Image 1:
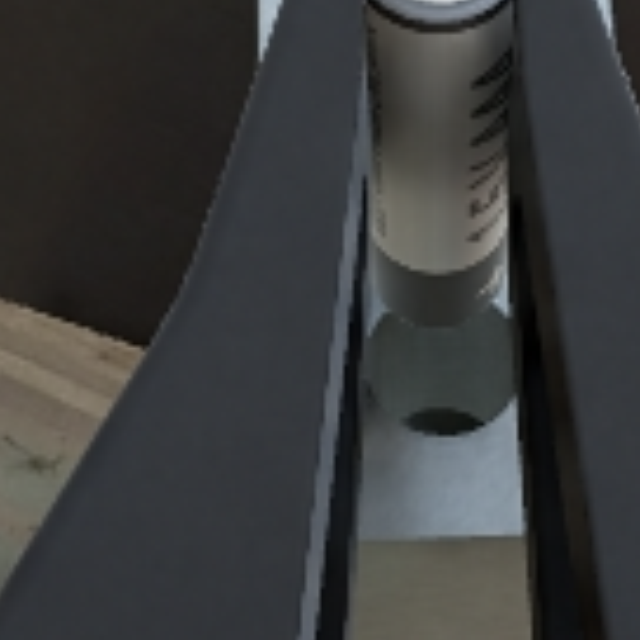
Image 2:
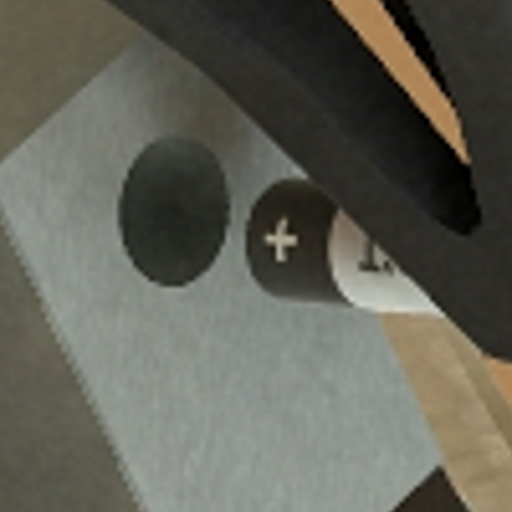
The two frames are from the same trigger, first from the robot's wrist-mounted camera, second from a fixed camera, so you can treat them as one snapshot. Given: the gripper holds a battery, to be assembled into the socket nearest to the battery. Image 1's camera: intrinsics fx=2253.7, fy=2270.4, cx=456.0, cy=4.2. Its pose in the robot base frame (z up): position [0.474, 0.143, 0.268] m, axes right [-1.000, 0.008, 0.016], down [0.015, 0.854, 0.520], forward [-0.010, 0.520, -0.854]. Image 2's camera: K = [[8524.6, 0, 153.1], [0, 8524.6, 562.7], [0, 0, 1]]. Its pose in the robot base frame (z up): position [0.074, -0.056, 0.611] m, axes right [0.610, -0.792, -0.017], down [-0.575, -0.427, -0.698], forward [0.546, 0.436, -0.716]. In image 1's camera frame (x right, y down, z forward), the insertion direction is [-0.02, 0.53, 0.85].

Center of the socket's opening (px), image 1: (444, 360)
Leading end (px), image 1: (437, 276)
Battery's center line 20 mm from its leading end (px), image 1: (437, 147)
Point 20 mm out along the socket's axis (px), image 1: (448, 248)
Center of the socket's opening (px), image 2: (174, 210)
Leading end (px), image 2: (275, 237)
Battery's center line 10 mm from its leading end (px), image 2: (363, 244)
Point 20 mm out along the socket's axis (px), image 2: (346, 222)
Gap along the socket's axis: 10.0 mm
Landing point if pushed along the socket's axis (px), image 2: (191, 231)
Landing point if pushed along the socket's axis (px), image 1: (435, 330)
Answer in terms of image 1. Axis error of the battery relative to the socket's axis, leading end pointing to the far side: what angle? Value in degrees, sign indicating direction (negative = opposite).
-1
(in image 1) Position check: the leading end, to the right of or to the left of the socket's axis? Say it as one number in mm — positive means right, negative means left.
-0.8
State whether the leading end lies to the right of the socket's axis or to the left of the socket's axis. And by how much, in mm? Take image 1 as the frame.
0.8 mm left
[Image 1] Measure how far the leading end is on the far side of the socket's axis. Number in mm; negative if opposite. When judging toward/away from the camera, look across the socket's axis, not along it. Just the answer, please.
+2.5
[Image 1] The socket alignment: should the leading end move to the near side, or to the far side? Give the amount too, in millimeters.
2.5 mm to the near side
